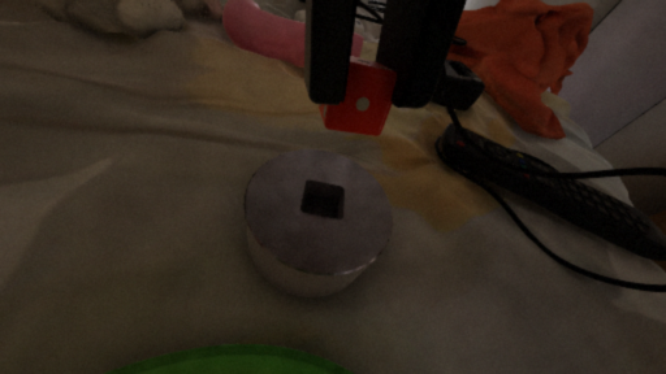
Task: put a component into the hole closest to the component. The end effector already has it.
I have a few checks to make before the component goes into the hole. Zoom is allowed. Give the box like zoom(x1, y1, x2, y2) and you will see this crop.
zoom(200, 0, 470, 270)
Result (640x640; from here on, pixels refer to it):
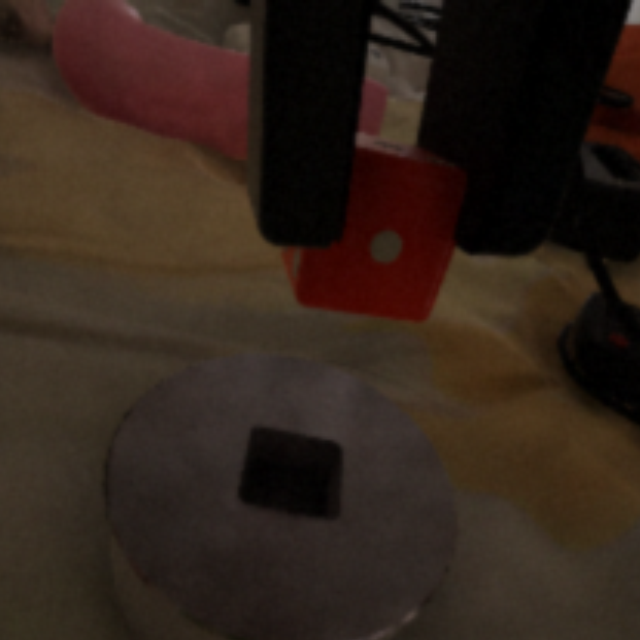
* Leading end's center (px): (348, 291)
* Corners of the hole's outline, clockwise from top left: (251, 424), (343, 443), (340, 521), (236, 502)
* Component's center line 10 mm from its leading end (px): (372, 202)
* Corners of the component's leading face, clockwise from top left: (277, 259), (390, 277), (429, 328), (294, 310)
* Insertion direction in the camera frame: [-0.24, 0.63, 0.74]
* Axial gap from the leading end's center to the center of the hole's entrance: 33.4 mm
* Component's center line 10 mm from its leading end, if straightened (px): (376, 210)
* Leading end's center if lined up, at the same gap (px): (354, 302)
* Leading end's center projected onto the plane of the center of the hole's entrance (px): (290, 460)
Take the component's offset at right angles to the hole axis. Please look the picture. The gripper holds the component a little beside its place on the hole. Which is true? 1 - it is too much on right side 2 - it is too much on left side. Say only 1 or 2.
2
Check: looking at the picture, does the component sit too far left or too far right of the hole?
Too far left
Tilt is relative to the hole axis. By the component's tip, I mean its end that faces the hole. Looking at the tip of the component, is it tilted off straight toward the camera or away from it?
Toward
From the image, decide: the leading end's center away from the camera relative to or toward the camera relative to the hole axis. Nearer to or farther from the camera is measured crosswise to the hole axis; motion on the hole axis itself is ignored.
Away
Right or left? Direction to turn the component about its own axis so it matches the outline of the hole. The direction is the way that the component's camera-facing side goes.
Left
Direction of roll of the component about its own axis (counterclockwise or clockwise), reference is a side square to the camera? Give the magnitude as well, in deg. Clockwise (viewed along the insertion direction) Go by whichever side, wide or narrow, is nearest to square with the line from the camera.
18° counterclockwise
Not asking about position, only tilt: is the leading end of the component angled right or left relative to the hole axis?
Right
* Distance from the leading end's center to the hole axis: 2.1 mm
